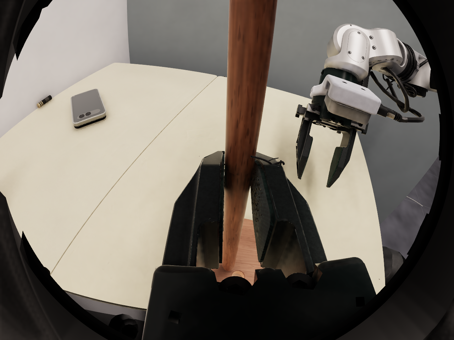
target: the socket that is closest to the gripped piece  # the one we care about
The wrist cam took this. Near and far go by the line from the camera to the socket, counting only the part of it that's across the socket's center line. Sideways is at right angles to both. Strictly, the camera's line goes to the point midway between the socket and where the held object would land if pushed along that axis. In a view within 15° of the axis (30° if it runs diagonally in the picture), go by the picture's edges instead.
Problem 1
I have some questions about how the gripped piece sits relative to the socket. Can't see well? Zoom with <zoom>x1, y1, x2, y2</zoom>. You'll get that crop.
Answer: <zoom>160, 240, 260, 340</zoom>
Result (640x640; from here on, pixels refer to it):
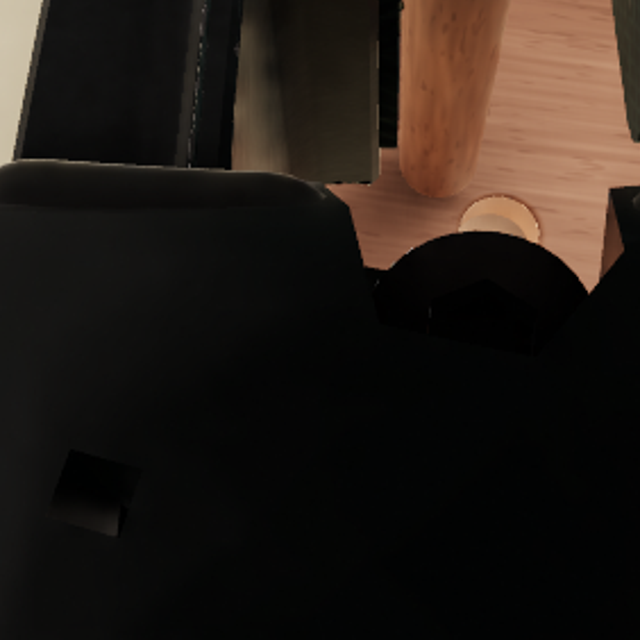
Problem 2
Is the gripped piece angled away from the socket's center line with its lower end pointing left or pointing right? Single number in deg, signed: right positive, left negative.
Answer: 2
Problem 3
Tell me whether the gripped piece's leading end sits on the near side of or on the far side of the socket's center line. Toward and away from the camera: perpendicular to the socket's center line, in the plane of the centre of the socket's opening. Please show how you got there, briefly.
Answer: Lower end at [438, 162], socket at [500, 231]
Gap along the axis ≈ 6.0 mm
Pushed straight in, it lands at [434, 174]
Its miss has a component of 29.2 px to the far side
Scale that way ≈ 5.78 px/mm
Offset = 29.2 / 5.78 = 5.1 mm
Answer: Far side
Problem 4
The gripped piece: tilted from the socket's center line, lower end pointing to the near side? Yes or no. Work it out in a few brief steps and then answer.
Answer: Lower end at [438, 162]
50 mm back along its center line: [450, 57]
If it were straight, that would be at [482, 27]
The difference has a component of 38.9 px to the near side
At about 7.1 px/mm, that's 38.9 / 7.1 = 5.5 mm
Its back end leans asin(5.5 / 50) = 6° that way, so its lower end points to the far side
Answer: No
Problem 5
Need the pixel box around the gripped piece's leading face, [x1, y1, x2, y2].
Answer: [399, 126, 476, 198]
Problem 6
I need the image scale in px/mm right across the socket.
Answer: 6.3
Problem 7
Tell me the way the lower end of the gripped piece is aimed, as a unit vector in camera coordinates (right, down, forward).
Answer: [-0.02, 0.64, 0.76]
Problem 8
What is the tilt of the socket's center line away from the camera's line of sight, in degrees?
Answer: 19
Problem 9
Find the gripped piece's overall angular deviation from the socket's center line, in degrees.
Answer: 7
